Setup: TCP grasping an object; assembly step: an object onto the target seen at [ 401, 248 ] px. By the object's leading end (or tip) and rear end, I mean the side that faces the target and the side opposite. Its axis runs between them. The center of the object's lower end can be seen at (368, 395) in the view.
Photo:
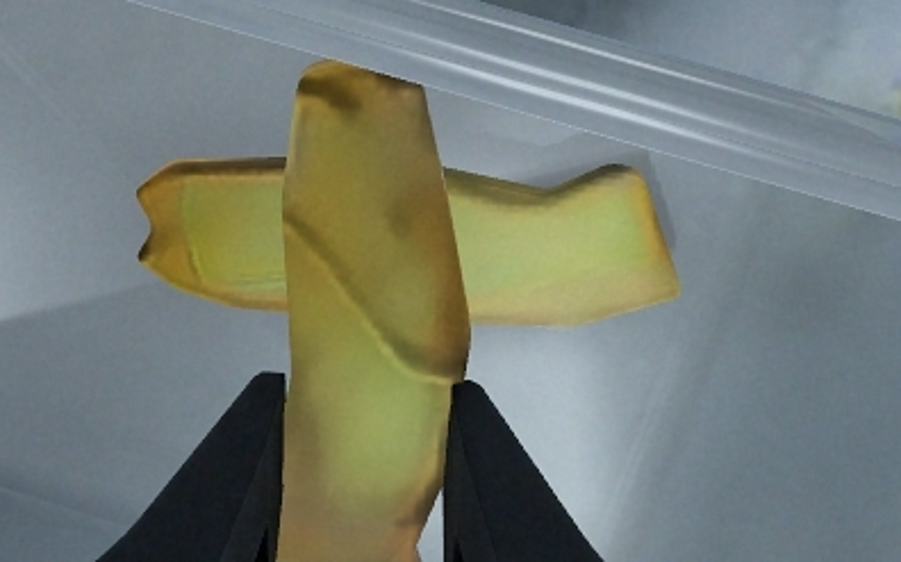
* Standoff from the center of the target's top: 30.3 mm
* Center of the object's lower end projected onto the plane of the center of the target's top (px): (397, 259)
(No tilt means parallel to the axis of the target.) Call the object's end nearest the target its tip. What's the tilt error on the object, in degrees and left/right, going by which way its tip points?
7° left
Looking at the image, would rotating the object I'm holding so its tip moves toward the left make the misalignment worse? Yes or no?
Yes
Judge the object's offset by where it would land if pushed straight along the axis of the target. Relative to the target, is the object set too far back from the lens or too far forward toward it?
Too far back from the lens, 1.9 mm.
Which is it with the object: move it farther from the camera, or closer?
Move it closer to the camera, 1.9 mm.
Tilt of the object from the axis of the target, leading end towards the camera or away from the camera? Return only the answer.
Towards
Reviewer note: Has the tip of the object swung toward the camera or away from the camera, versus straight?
The tip has swung 6° toward the camera.
